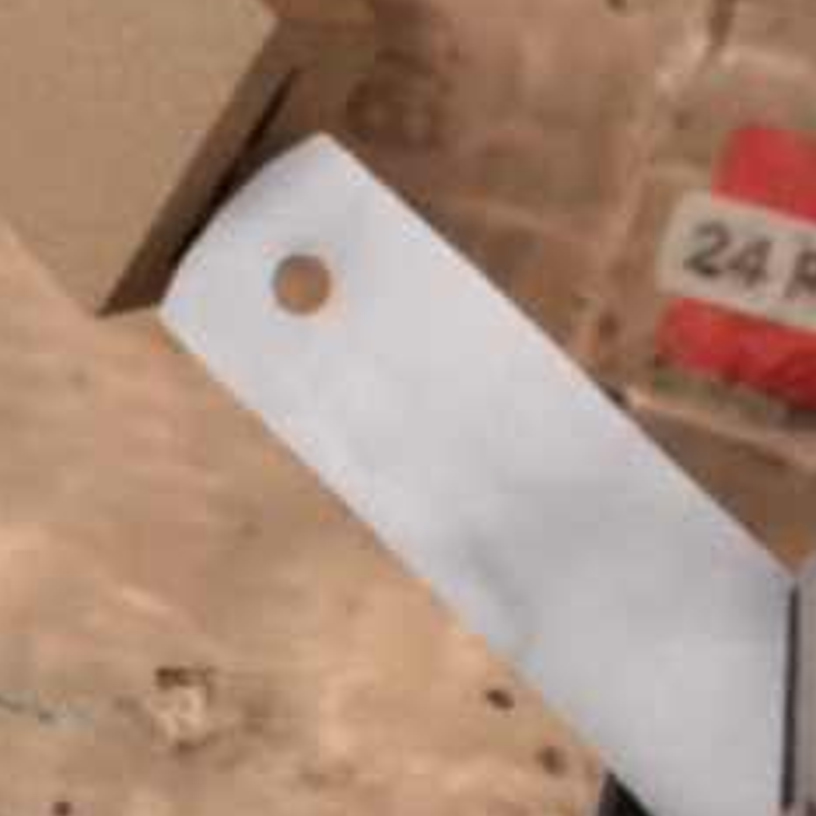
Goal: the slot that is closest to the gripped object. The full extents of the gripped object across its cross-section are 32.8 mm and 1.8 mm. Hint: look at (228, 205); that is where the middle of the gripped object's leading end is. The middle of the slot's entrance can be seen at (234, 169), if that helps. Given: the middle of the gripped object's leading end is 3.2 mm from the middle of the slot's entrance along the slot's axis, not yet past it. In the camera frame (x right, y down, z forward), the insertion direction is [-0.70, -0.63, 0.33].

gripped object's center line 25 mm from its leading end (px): (359, 335)
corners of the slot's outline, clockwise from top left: (291, 67), (305, 68), (182, 263), (166, 266)
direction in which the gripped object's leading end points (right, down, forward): [-0.72, -0.65, 0.24]
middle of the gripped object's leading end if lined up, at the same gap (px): (249, 184)
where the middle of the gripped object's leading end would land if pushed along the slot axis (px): (213, 190)
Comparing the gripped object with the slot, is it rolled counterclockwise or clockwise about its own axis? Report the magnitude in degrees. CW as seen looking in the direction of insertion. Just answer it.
21° clockwise
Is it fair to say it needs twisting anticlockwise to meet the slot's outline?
Yes
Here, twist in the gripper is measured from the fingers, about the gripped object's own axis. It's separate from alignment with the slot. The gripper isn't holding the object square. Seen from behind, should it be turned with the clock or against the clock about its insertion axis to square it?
It should be turned against the clock.
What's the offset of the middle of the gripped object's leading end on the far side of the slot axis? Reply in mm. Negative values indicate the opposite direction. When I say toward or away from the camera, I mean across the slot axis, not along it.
+0.1
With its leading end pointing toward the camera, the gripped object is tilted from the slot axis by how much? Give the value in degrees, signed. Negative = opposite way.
+5
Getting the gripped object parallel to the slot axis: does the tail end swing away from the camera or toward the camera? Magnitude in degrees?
5° toward
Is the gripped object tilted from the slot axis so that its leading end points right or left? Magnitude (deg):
1° left
